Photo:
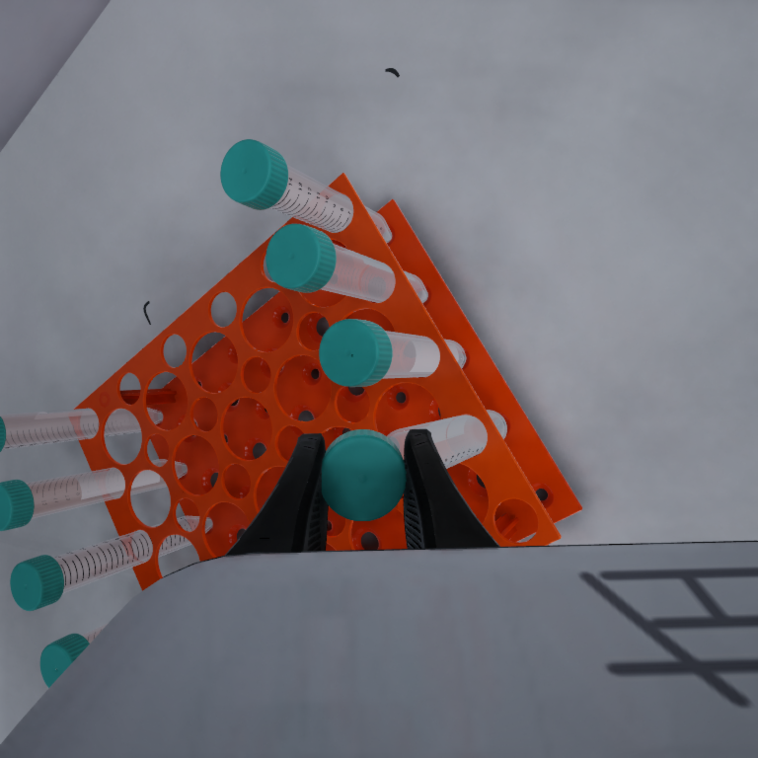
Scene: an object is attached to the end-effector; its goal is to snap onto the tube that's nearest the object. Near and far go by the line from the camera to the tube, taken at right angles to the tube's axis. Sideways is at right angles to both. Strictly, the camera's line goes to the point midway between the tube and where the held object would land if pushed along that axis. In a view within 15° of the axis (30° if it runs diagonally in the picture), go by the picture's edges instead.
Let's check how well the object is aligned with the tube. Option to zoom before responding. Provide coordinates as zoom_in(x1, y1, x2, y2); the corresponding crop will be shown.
zoom_in(280, 350, 480, 550)
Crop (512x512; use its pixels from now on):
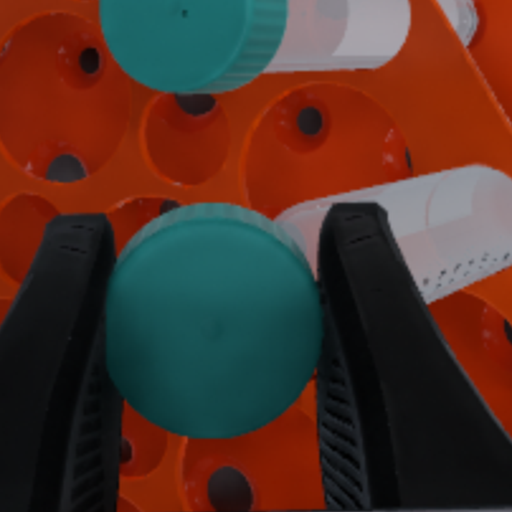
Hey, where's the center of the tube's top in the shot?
(320, 272)
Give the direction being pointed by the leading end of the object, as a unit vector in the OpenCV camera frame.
[-0.02, -0.03, 1.00]
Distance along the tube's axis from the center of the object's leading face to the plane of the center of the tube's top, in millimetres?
27.3 mm
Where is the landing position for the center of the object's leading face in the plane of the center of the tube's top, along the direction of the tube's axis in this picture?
(319, 272)
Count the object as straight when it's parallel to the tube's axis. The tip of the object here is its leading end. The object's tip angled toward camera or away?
away
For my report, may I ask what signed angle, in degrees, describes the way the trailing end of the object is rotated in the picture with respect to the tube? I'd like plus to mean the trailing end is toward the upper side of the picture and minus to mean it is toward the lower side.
-10°
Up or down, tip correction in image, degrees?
Down 10°
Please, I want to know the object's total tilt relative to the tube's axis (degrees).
27°
